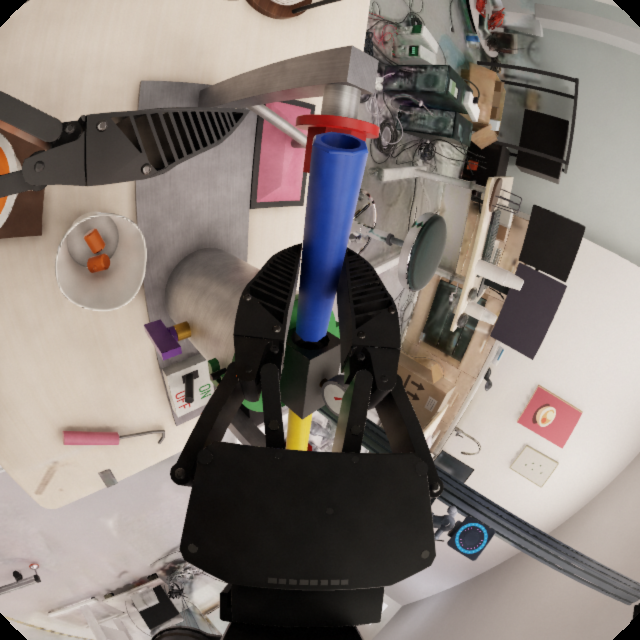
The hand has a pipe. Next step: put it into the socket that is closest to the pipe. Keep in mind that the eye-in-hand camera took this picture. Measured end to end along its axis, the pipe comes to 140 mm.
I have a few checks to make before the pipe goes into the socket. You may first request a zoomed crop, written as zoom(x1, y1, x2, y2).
zoom(220, 200, 410, 390)
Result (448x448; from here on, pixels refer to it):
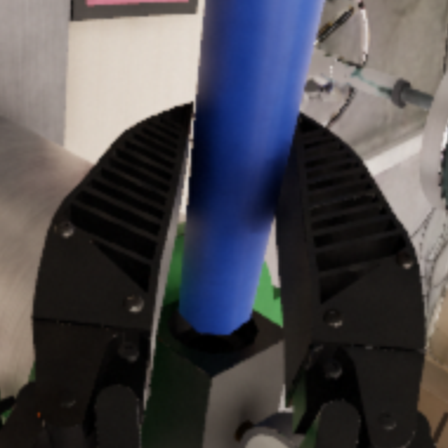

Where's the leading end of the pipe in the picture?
[214, 305]

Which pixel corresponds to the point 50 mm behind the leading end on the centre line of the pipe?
[230, 200]

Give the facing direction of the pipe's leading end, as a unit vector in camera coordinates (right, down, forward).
[-0.11, 0.56, 0.82]

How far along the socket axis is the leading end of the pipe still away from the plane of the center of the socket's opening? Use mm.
11 mm

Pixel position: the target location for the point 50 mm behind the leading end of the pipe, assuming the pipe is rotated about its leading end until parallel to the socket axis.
[234, 154]

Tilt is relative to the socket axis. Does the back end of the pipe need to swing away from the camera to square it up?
Yes

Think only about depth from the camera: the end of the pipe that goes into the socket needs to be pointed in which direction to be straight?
Toward the camera

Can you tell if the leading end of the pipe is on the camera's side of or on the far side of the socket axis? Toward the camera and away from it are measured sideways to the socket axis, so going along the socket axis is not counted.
camera's side

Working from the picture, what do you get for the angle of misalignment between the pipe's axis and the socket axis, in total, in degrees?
25.2°
